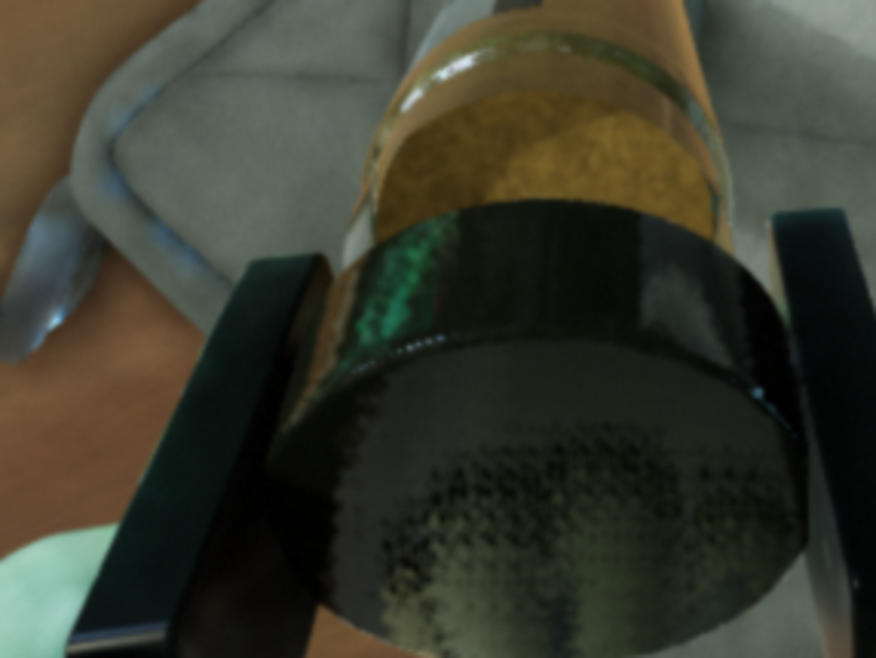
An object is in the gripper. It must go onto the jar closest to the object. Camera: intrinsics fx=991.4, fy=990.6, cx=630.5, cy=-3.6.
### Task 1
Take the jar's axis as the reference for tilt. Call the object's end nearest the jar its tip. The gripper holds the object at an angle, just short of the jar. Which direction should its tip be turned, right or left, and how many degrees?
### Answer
Right, 2 degrees

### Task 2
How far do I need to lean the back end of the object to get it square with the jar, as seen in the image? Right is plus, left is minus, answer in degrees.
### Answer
-2°

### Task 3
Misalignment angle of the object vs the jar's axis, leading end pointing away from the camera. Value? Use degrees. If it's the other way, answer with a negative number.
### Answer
-14

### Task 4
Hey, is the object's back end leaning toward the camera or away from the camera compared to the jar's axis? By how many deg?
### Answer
Away, 14°

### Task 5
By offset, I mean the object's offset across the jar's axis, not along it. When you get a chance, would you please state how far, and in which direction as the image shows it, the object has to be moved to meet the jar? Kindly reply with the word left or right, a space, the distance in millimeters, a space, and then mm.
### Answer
left 1.7 mm

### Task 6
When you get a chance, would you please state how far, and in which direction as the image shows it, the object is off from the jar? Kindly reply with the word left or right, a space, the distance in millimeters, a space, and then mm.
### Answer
right 1.7 mm

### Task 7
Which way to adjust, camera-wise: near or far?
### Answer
Near.

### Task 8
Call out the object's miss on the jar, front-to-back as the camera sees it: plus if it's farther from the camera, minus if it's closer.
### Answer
+3.1 mm
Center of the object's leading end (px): (549, 382)
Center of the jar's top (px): (545, 230)
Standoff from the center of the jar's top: 21.8 mm
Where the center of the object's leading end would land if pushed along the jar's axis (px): (558, 255)
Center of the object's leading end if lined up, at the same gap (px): (533, 352)
